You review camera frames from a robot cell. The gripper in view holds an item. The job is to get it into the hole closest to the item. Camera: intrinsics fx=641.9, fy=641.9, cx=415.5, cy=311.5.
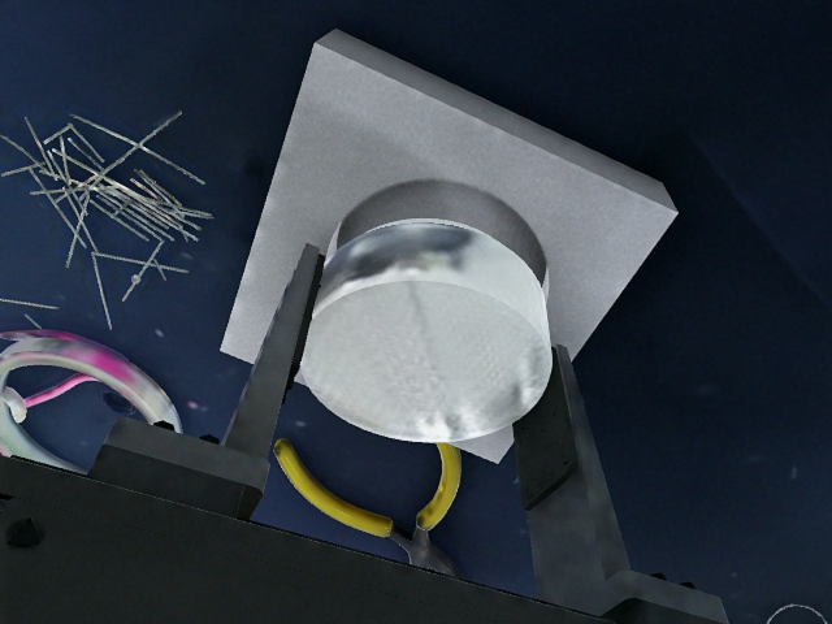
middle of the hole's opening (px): (434, 286)
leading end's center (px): (427, 298)
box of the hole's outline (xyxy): [324, 179, 548, 375]
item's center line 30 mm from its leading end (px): (422, 373)
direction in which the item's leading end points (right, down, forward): [0.07, -0.71, 0.70]
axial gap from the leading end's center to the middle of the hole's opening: 8 mm
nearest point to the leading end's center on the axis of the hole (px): (431, 299)
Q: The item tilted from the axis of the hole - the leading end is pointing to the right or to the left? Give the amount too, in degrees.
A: left, 6 degrees
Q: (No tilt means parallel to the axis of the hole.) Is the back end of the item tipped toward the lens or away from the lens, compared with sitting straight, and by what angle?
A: Away from the lens, 12°
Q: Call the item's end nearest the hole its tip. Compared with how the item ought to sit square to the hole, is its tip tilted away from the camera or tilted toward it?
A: Toward it
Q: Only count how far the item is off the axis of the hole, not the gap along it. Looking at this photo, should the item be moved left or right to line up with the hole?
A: It should be moved right.
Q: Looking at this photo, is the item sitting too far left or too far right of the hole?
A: It's sitting too far left.
